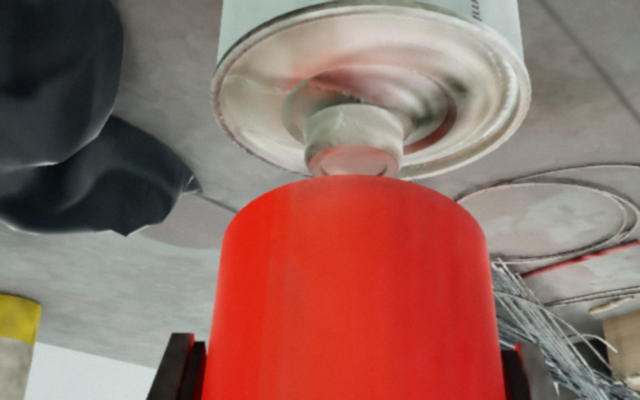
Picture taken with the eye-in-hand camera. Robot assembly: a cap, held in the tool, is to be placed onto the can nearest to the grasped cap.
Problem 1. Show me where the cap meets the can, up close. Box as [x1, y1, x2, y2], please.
[180, 40, 540, 400]
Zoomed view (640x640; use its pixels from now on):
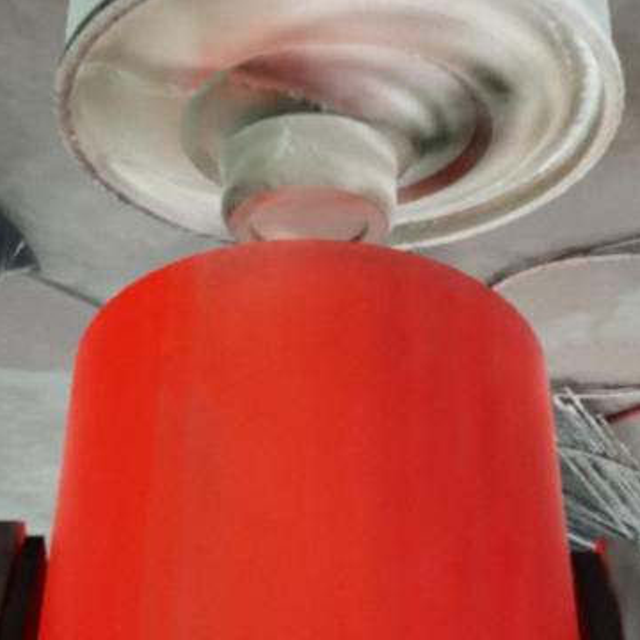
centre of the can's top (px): (308, 227)
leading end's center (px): (308, 392)
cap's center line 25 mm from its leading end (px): (306, 584)
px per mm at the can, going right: 8.1
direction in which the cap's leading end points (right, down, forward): [0.04, -0.78, 0.63]
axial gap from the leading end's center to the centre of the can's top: 20.4 mm
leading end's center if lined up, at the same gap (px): (307, 380)
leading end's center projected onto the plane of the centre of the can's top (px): (309, 242)

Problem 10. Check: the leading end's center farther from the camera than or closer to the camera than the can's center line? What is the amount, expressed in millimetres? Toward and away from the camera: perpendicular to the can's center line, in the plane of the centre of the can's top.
farther, 3.9 mm

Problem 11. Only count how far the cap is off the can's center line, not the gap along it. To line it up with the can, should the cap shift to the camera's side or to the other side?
the camera's side

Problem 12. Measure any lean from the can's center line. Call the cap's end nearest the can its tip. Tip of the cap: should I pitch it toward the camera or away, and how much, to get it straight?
Toward, 13°

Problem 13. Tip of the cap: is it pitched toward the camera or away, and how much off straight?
Away, 13°

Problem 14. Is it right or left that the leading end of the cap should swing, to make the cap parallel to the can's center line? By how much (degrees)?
0°
